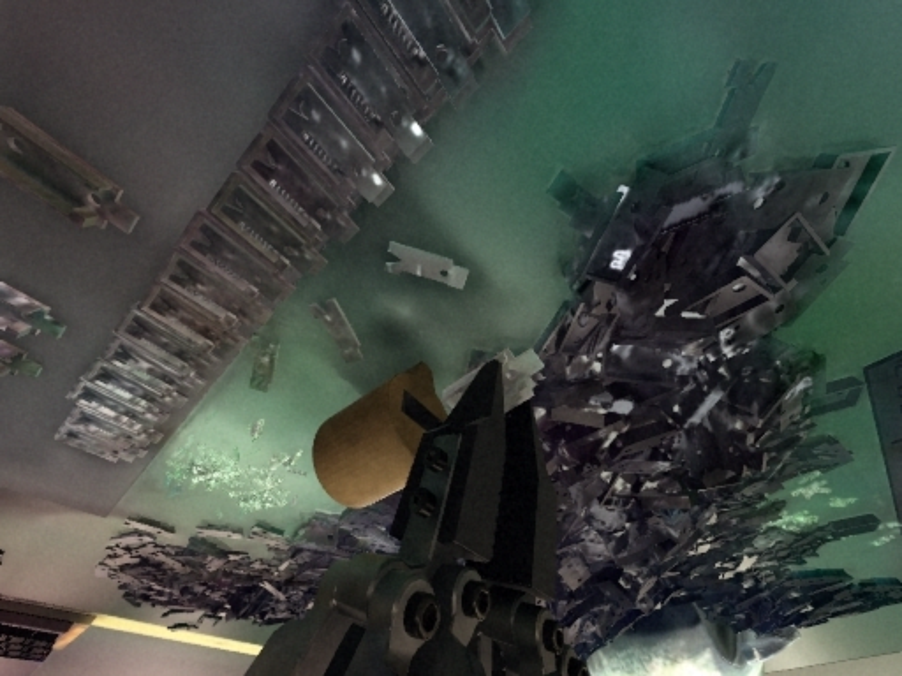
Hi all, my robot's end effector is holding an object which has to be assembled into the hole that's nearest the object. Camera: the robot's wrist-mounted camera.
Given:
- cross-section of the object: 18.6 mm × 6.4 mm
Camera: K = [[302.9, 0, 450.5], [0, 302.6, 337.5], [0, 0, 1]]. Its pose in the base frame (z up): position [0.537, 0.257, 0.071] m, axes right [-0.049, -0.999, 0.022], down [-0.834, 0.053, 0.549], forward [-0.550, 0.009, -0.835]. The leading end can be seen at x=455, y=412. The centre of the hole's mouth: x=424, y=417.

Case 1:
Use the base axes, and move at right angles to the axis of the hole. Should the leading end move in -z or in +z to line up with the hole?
-z
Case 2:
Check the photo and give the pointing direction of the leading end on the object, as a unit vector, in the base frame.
[-0.57, 0.82, 0.07]
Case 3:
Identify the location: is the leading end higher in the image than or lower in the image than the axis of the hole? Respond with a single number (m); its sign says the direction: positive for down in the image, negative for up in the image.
+0.0042
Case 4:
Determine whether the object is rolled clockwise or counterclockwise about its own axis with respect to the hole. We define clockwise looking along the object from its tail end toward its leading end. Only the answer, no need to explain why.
Clockwise
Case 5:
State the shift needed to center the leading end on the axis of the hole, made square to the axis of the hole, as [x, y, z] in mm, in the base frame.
[2.4, 1.7, -3.1]
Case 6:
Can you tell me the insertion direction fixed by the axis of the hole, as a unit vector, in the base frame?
[-0.57, 0.82, 0.00]
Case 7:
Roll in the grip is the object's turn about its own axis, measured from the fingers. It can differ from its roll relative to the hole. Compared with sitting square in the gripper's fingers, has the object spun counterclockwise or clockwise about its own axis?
Clockwise
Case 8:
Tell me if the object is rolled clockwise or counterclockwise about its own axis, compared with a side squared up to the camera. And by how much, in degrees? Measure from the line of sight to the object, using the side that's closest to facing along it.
Counterclockwise, 29°
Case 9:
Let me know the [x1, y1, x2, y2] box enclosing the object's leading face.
[440, 391, 469, 433]
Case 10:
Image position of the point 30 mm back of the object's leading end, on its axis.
x=521, y=371
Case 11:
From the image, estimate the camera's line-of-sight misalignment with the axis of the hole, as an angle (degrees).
60°
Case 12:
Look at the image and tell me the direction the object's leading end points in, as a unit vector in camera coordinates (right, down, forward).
[-0.79, 0.56, 0.27]
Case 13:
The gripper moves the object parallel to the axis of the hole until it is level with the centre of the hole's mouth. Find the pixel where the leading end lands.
x=428, y=427
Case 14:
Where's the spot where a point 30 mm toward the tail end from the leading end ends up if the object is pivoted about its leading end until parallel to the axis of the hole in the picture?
x=522, y=375
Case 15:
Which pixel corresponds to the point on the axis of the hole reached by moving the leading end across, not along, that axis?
x=450, y=402
